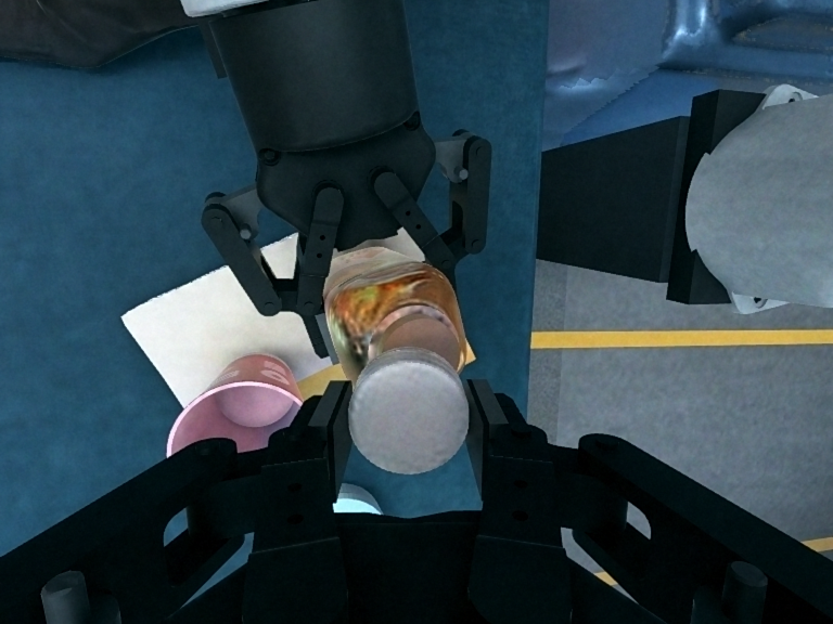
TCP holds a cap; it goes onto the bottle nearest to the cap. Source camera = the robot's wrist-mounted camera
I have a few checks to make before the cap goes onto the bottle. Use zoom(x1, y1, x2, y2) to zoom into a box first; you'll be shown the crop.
zoom(260, 300, 510, 550)
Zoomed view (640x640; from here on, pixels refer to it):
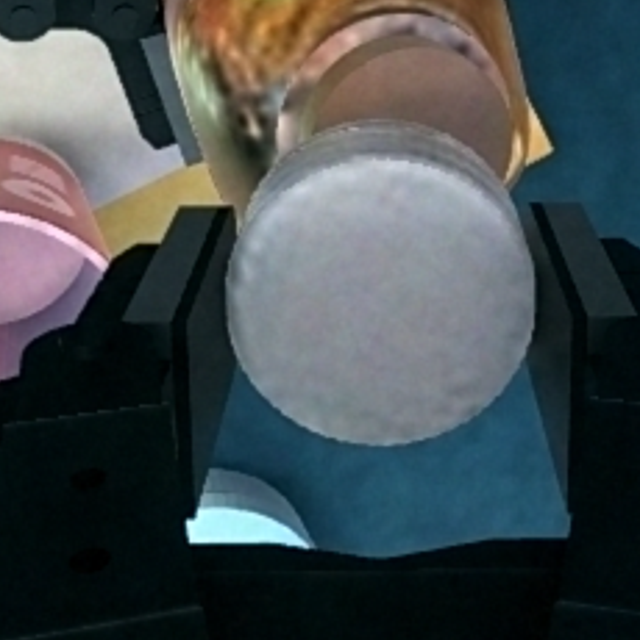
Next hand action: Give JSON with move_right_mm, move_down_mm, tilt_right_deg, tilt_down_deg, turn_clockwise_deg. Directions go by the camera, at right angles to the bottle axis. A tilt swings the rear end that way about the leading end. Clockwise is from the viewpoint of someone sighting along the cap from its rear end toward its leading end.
{"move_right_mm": 9.0, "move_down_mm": -8.4, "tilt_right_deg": 12, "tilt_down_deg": 1, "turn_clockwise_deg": 0}
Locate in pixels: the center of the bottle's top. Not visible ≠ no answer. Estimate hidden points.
[414, 152]
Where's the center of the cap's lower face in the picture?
[381, 254]
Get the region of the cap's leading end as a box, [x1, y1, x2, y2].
[238, 118, 522, 384]
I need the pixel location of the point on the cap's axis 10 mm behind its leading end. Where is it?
[381, 284]
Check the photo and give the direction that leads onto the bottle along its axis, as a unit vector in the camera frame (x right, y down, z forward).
[-0.23, -0.20, 0.95]
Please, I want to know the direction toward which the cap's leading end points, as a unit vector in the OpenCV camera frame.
[-0.02, -0.20, 0.98]
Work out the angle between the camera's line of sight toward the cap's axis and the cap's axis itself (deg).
22.1
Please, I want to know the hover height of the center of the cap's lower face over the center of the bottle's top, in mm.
17.8
